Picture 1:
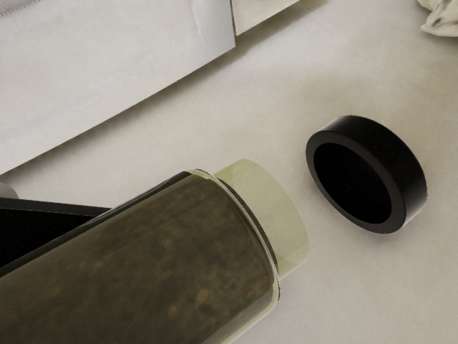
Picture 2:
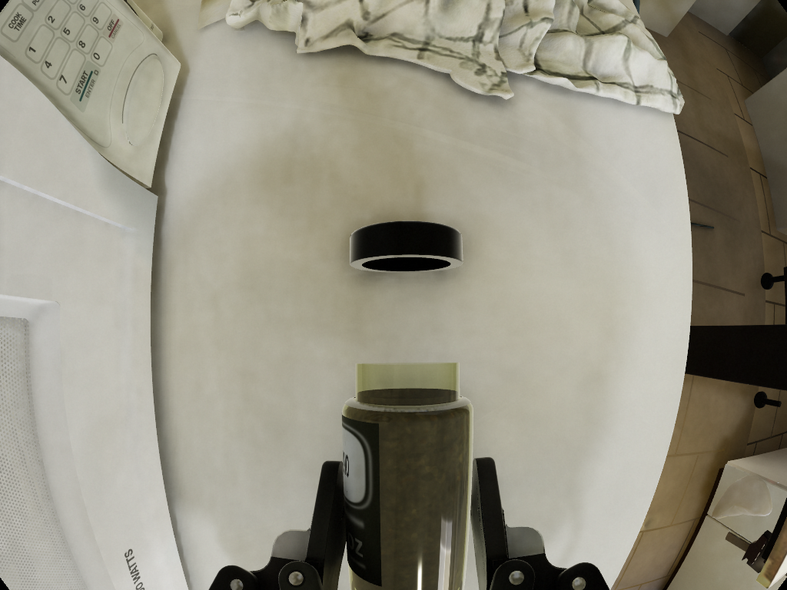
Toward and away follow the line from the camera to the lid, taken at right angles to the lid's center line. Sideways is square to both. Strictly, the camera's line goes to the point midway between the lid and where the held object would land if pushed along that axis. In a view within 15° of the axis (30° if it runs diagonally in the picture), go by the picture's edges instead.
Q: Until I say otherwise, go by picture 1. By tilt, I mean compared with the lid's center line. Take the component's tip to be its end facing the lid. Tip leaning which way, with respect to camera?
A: Away from the camera.
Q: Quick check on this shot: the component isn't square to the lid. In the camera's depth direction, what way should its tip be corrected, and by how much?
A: Toward the camera, 6.1°
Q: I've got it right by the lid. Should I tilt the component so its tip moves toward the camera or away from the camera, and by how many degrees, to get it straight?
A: Tip toward the camera, 6.1°
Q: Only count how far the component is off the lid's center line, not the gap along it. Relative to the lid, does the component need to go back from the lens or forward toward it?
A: Back from the lens, 16.8 mm.
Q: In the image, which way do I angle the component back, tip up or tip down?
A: Tip up
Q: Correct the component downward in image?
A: Yes
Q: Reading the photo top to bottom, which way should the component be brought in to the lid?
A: Toward the bottom
